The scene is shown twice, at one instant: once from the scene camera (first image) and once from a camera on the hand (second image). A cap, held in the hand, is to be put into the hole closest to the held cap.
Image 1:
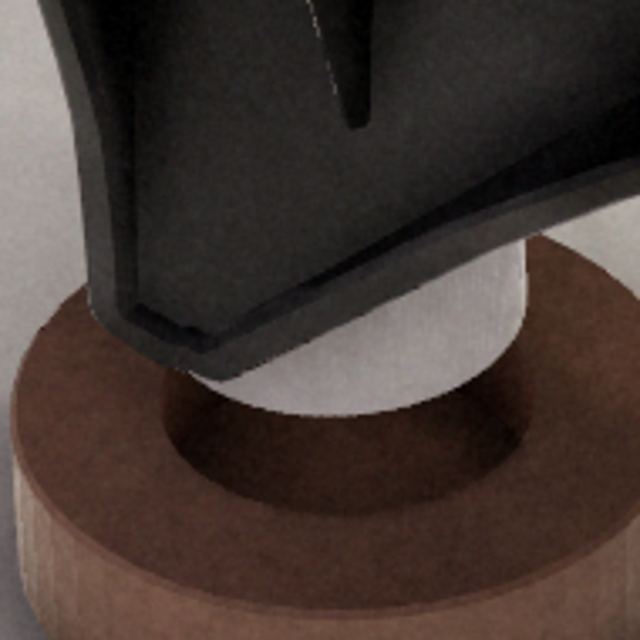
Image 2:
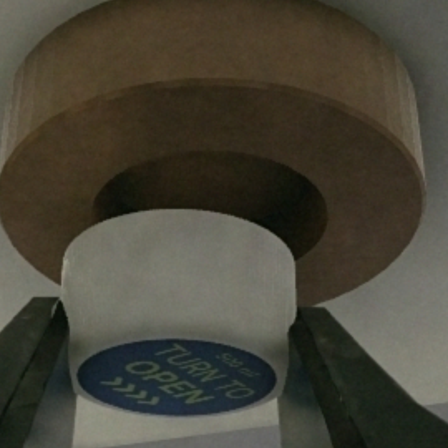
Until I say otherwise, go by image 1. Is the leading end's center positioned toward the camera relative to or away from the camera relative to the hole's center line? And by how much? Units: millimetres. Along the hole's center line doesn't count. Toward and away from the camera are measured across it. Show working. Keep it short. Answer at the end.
Image 1: leading end at (343, 307), hole at (346, 396)
Image 2: leading end at (178, 267), hole at (208, 221)
Let g be the gap along the axis, d the offset away from image 1's camera, and s the offset to the right in image 1
s ≈ -0.1 mm
In image 1 it looks 7.4 mm out along the axis: 0.79 g + 0.62 d = 7.4
In image 2 it looks -4.0 mm across the axis (right is positive): -0.89 d - 0.45 s = -4.0
Solving: g = 5.8 mm, d = 4.5 mm
Final answer: 4.5 mm away

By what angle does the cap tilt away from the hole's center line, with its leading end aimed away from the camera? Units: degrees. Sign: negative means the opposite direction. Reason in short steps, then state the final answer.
Leading end at (343, 307)
10 mm back along its center line: (336, 208)
If it were straight, that would be at (341, 210)
The difference has a component of 1.6 px away from the camera
At about 7.28 px/mm, that's 1.6 / 7.28 = 0.2 mm
Its rear end leans asin(0.2 / 10) = 1° that way, so its leading end points toward the camera
Final answer: -1

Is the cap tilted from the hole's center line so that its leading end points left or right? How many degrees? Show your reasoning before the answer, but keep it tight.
Leading end at (343, 307)
10 mm back along its center line: (336, 208)
If it were straight, that would be at (341, 210)
The difference has a component of 5.3 px left
At about 12.26 px/mm, that's 5.3 / 12.26 = 0.4 mm
Its rear end leans asin(0.4 / 10) = 2° that way, so its leading end points right
Final answer: 2° right
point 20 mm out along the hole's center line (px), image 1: (342, 201)
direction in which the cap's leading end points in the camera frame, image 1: [0.11, 0.77, 0.63]
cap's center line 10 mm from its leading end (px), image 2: (177, 337)
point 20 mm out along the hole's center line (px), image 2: (208, 358)
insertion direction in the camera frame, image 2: [0.03, -0.86, 0.51]
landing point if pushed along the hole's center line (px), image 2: (179, 230)
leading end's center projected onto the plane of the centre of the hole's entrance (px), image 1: (345, 362)

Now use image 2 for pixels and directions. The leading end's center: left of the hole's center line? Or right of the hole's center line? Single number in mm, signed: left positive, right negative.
3.9

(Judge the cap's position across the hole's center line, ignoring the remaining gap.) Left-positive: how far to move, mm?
-3.9 mm
